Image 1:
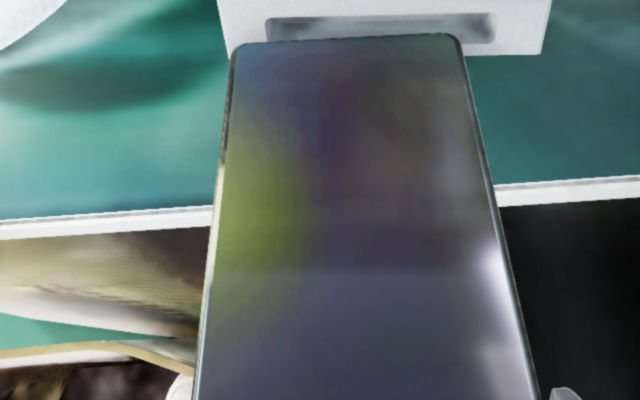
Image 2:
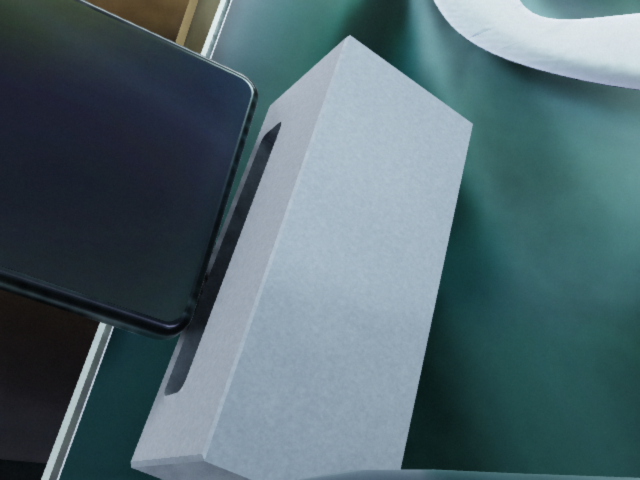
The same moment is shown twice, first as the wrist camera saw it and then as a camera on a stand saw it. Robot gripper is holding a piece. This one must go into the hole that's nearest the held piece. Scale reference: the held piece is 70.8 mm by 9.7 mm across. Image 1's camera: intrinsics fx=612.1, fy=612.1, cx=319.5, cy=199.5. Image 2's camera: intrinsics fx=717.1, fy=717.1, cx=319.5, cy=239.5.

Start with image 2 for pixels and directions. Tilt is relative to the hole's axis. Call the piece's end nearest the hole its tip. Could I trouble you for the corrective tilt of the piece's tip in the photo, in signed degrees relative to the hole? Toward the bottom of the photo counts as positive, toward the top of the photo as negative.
+7°
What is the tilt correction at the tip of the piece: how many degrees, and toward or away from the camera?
5° away from the camera
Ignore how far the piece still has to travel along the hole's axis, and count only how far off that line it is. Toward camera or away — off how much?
8 mm away from the camera.
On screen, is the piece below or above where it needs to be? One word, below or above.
above
